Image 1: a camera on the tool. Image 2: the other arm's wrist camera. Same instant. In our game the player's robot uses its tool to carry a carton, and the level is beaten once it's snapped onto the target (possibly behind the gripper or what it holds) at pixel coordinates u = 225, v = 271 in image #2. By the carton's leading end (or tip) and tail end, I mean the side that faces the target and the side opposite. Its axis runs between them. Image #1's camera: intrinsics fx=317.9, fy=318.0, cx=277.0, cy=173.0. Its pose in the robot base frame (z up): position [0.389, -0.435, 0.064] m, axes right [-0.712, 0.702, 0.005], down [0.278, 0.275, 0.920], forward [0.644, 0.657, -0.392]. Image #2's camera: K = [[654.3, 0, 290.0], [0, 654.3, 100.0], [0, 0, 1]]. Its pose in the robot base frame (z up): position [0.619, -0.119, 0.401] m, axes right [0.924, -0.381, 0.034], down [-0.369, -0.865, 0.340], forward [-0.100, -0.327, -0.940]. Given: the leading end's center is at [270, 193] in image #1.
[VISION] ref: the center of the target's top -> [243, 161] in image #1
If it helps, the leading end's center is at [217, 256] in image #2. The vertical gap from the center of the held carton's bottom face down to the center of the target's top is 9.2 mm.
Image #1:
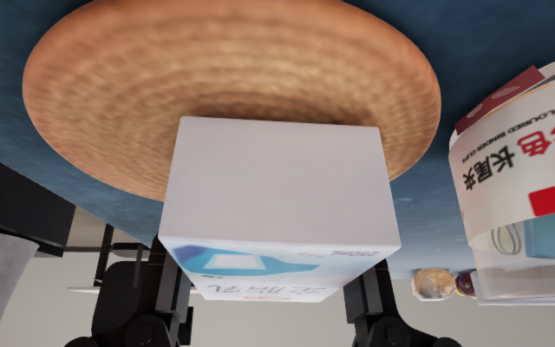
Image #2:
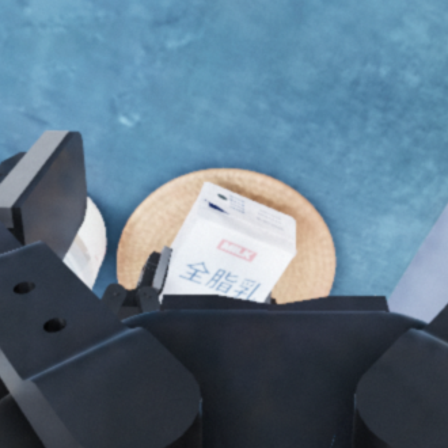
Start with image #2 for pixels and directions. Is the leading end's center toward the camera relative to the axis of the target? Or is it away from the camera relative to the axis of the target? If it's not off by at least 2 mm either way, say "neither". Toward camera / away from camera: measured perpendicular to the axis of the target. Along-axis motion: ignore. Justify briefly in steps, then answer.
Image #2: leading end at [217, 256], target at [225, 271]
Image #1: leading end at [270, 193], target at [243, 161]
Let g be the gap along the axis, d the offset away from image #2's camera, and s the offset to the right in image #2
s ≈ -7.3 mm
In image #2 it looks -9.6 mm out along the axis: 0.57 g + 0.82 d + 0.01 s = -9.6
In image #1 it looks 14.3 mm out along the axis: 0.91 g - 0.39 d + 0.15 s = 14.3
Solving: g = 9.2 mm, d = -18.0 mm
Final answer: toward
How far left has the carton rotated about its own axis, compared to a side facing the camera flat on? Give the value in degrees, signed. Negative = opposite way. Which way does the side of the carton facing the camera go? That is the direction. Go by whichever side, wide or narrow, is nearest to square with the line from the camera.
-17
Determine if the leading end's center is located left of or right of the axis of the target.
left
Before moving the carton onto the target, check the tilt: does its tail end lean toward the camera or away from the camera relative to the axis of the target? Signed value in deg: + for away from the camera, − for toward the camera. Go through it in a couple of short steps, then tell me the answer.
Leading end at [217, 256]
30 mm back along its center line: [212, 287]
If it were straight, that would be at [213, 283]
The difference has a component of 4.5 px away from the camera
At about 1.32 px/mm, that's 4.5 / 1.32 = 3.4 mm
Its tail end leans asin(3.4 / 30) = 7° that way, so its leading end points toward the camera
Final answer: +7
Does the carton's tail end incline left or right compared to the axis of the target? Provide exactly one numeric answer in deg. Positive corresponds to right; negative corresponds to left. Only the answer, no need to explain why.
-1
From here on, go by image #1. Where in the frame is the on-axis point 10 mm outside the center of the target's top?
[242, 183]
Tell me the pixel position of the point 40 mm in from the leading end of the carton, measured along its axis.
[269, 284]
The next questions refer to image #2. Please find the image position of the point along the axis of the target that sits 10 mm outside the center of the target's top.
[224, 280]
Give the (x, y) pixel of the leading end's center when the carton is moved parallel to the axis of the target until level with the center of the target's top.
[217, 249]
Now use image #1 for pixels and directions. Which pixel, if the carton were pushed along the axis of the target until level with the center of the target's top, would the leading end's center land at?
[270, 175]
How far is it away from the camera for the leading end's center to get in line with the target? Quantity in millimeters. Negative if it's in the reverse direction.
-14.7
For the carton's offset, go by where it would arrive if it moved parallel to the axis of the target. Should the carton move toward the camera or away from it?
toward
